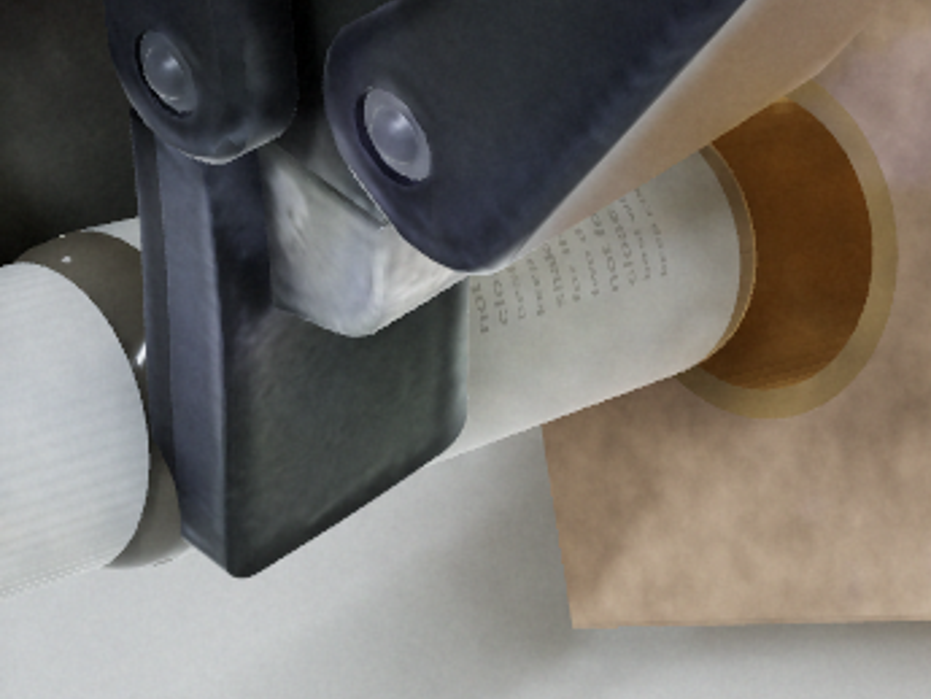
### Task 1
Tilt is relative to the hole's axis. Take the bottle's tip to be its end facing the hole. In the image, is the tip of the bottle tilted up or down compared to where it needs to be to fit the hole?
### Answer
up
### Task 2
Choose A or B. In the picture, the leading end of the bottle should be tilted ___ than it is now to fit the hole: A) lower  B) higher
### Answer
A
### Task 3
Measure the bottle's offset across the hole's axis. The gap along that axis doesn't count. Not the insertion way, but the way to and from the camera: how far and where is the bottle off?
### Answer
8.3 mm too far from the camera
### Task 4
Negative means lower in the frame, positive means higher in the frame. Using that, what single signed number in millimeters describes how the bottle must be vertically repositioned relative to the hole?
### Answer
-1.6 mm
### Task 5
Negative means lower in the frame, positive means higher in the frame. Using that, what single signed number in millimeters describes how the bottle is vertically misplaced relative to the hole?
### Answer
+1.6 mm
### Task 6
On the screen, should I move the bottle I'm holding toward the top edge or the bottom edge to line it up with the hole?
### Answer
bottom
